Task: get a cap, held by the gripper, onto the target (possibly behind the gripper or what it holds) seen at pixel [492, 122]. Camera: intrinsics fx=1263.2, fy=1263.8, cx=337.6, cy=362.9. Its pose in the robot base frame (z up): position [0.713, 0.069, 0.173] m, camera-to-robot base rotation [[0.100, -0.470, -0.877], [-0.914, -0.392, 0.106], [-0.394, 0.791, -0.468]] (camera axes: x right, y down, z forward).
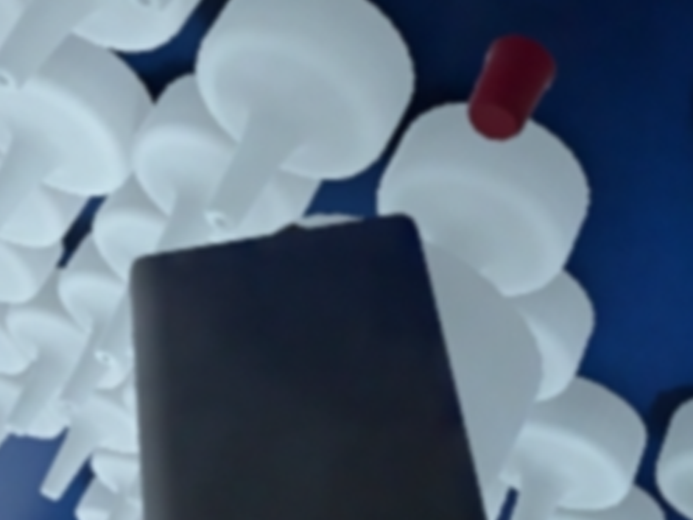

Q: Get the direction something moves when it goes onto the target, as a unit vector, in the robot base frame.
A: [0.00, 0.00, -1.00]
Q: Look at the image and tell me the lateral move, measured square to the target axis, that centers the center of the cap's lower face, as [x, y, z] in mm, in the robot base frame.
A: [4.0, -0.2, 0.0]
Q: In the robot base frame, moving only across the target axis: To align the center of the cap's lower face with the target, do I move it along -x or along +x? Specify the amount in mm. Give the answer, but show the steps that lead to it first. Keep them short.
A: Move right ≈ -0.1 mm, along [-0.09, -1.00, 0.00]
Move farther from the camera ≈ -4.0 mm, along [-1.00, 0.09, 0.00]
x: -0.1 × -0.09 + -4.0 × -1.0 = 4.0 mm
So: +x, 4.0 mm
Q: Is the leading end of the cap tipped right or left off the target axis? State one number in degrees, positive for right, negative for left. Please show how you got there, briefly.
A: Leading end at [398, 321]
10 mm back along its center line: [358, 395]
If it were straight, that would be at [362, 396]
The difference has a component of 4.7 px left
At about 9.7 px/mm, that's 4.7 / 9.7 = 0.5 mm
Its tail end leans asin(0.5 / 10) = 3° that way, so its leading end points right
So: +3
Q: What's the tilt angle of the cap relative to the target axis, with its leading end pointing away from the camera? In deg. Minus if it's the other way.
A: -1
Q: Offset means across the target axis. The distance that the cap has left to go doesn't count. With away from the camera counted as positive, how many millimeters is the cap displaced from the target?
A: 4.0 mm
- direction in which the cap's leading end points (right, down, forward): [0.44, -0.78, 0.45]
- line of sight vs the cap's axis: 60°
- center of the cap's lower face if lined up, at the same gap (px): [406, 303]
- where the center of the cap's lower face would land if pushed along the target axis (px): [483, 143]
